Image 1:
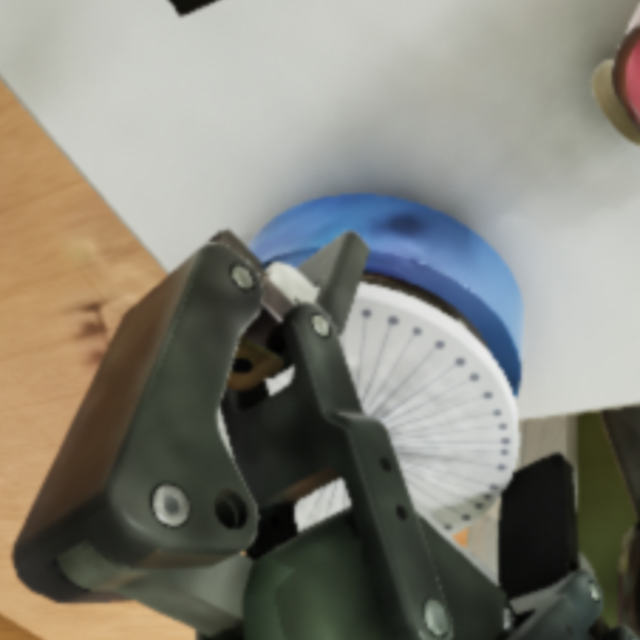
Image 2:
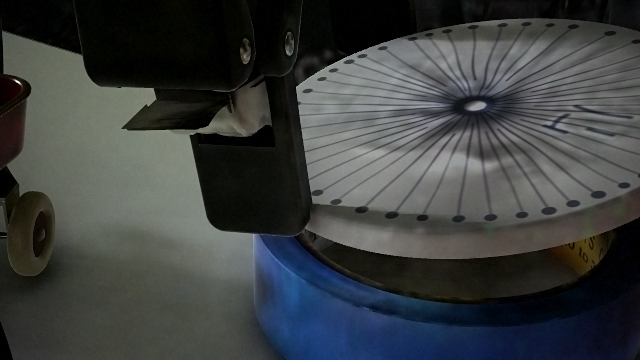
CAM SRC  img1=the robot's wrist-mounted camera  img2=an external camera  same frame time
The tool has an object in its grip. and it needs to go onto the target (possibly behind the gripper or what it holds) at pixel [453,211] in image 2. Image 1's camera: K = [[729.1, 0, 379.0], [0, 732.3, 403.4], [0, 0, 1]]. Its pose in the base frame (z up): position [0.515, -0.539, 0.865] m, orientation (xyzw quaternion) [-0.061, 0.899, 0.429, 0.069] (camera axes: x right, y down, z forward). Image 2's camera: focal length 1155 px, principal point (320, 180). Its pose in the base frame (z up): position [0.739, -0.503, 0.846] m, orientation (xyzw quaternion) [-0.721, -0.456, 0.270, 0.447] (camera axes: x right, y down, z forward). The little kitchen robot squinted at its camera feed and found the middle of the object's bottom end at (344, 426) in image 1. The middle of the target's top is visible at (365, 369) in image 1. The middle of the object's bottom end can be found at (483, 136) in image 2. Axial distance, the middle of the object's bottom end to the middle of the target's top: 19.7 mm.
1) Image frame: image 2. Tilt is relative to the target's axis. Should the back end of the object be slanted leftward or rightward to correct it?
It should be slanted rightward.

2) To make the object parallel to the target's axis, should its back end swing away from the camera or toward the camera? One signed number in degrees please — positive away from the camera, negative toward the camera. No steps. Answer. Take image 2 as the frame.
4

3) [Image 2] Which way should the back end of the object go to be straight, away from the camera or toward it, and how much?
Away from the camera, 4 degrees.
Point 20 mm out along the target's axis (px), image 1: (353, 419)
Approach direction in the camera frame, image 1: [0.18, -0.76, 0.62]
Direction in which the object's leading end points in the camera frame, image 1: [0.11, -0.64, 0.76]
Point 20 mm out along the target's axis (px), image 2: (459, 135)
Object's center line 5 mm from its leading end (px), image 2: (481, 117)
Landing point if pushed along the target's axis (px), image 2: (476, 211)
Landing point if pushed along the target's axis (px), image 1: (357, 378)
